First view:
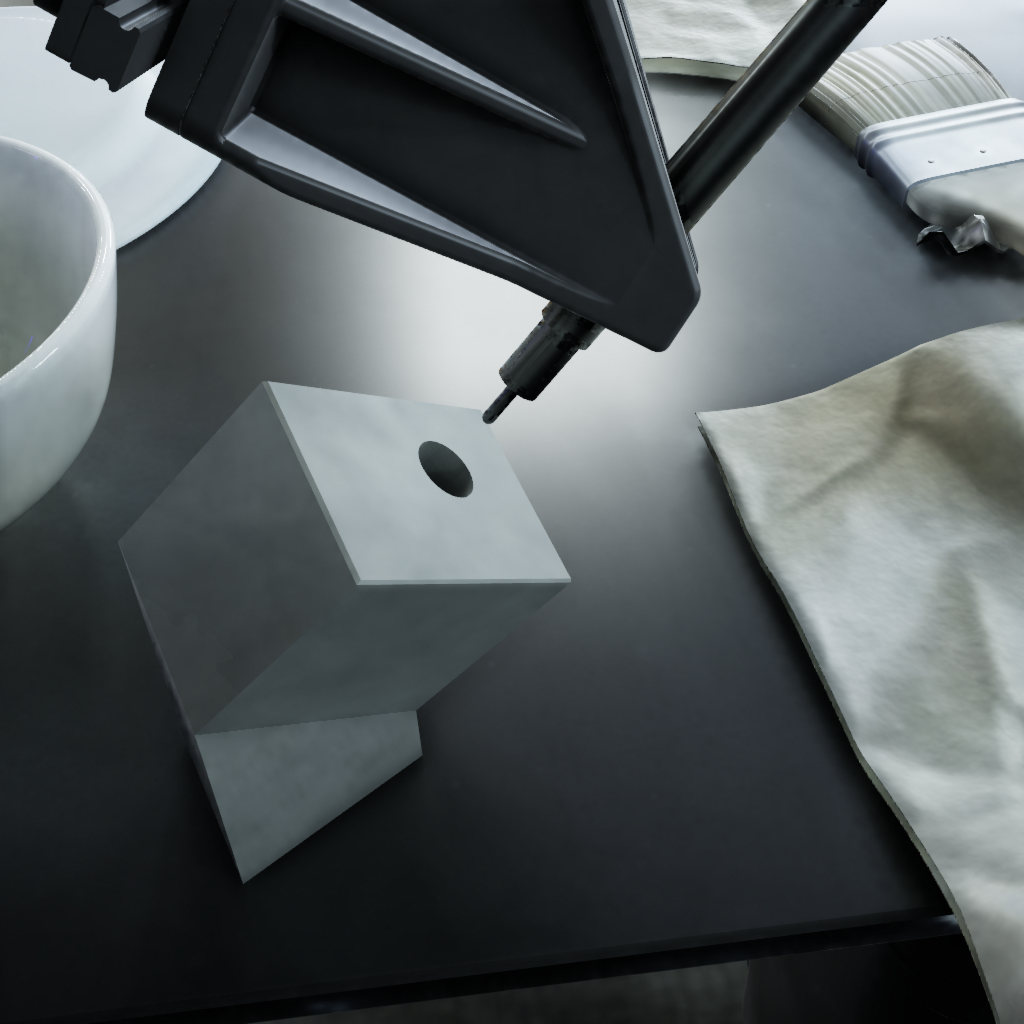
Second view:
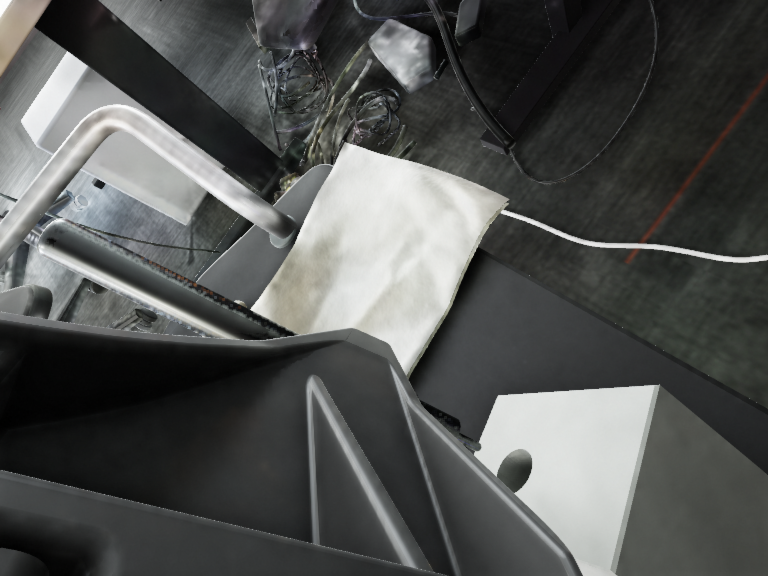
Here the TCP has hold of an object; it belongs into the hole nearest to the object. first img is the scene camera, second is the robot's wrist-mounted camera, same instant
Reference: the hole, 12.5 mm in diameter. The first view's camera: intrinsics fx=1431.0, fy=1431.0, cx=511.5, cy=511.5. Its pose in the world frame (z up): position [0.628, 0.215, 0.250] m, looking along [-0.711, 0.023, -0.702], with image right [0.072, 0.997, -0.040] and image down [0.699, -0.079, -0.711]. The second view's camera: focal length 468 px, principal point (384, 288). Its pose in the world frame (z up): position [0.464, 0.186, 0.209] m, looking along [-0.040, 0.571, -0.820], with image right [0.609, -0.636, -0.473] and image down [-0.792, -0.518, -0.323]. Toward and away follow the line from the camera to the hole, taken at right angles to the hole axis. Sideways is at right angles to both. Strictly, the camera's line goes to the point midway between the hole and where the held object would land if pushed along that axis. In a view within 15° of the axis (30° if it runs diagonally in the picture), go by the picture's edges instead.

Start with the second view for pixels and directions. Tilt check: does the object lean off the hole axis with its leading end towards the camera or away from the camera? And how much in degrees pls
0 deg
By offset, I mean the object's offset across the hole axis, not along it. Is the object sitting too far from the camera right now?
No
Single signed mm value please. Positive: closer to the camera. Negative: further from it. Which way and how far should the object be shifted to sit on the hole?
-2
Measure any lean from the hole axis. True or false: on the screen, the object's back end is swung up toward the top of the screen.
False
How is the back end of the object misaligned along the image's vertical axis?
Tilted down
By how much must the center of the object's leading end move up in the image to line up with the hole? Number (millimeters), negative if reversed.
0
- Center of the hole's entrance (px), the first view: (446, 469)
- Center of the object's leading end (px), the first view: (484, 422)
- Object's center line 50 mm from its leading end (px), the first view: (674, 200)
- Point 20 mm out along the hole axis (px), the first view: (519, 399)
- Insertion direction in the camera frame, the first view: [-0.65, 0.58, 0.50]
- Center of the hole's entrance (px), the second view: (513, 471)
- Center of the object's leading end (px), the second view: (480, 448)
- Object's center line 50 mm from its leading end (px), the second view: (303, 360)
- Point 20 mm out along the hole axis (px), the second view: (456, 430)
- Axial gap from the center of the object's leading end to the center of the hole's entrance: 13 mm
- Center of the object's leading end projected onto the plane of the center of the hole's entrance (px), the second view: (516, 473)
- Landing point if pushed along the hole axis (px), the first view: (439, 465)
